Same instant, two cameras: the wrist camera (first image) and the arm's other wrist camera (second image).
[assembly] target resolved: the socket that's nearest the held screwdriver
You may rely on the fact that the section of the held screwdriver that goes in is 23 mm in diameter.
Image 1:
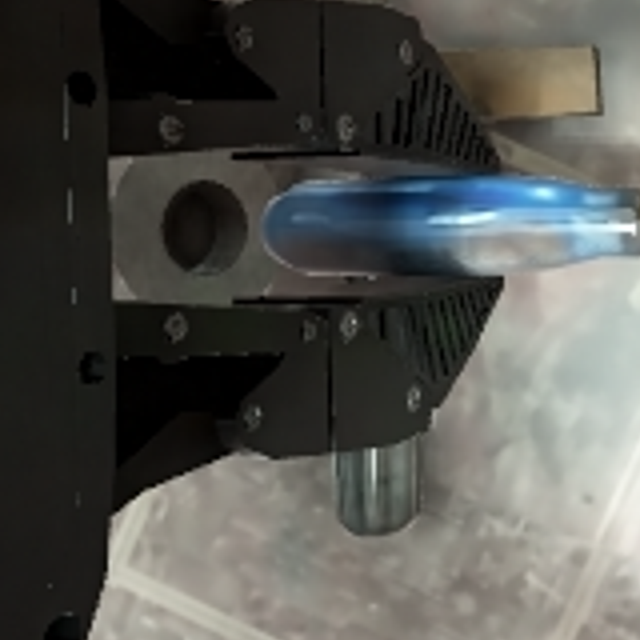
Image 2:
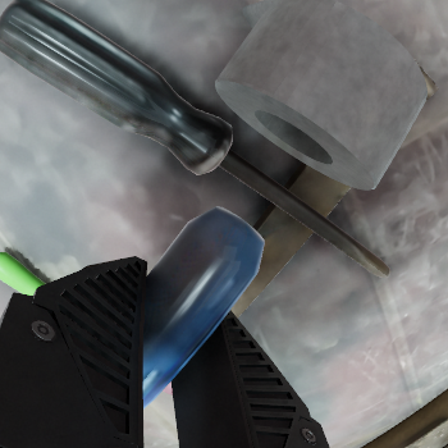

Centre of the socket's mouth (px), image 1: (207, 228)
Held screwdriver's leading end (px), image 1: (277, 228)
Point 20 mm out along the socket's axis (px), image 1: (267, 228)
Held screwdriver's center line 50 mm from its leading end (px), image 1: (467, 227)
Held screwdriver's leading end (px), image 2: (243, 220)
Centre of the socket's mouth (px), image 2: (293, 137)
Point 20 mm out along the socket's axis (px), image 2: (252, 198)
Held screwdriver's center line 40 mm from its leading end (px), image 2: (160, 328)
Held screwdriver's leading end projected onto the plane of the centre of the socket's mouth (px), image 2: (297, 138)
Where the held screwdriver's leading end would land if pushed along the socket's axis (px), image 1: (196, 228)
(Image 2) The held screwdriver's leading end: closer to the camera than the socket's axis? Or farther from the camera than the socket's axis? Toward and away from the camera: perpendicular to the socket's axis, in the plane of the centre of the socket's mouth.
Closer
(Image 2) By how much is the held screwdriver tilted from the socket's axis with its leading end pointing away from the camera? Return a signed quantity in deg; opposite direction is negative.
-9
